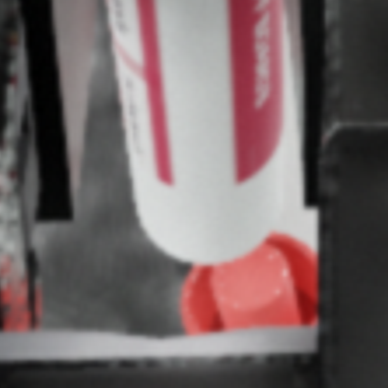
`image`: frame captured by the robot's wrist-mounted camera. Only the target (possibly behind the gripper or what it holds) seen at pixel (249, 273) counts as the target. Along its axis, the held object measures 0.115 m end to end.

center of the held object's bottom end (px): (209, 197)
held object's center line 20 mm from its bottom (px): (204, 114)
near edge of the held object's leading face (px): (227, 264)
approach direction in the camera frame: [0.14, 0.73, 0.66]
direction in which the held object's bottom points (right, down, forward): [0.00, 0.63, 0.78]
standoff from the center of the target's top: 0.0169 m
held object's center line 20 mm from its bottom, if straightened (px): (179, 90)
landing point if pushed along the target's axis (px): (233, 278)
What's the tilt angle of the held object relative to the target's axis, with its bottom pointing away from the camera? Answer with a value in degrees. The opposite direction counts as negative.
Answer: 11
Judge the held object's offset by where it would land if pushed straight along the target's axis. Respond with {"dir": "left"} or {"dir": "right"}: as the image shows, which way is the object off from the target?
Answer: {"dir": "left"}
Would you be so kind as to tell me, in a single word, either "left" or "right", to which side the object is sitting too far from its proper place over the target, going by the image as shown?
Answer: left
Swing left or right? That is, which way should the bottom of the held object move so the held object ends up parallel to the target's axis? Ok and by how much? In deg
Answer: 5° right
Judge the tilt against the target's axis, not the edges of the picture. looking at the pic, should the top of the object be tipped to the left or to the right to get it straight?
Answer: left
